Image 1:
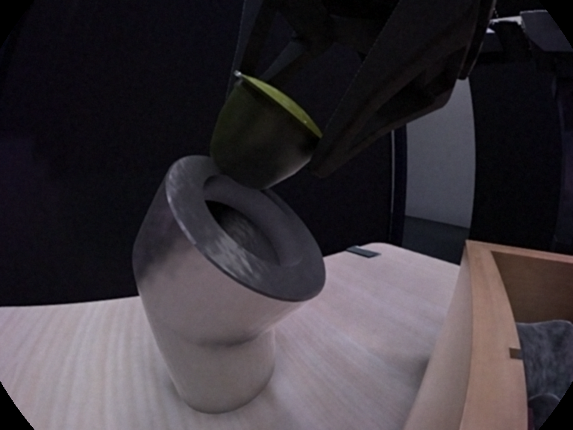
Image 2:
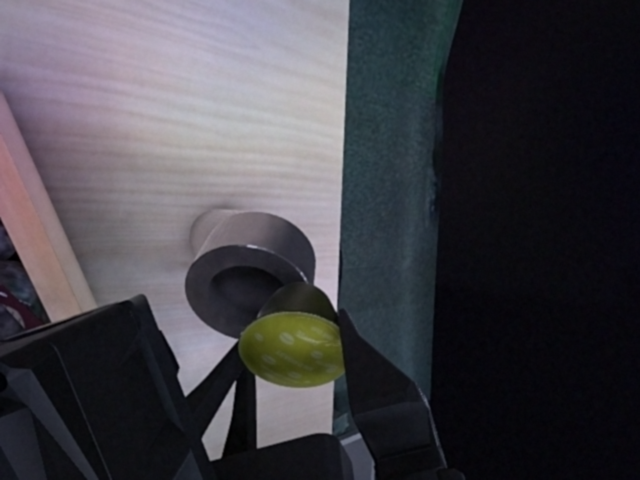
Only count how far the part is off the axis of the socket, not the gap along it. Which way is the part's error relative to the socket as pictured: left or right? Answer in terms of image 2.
Right
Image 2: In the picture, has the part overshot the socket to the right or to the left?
It has overshot to the right.
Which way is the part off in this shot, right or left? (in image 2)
It's off to the right.
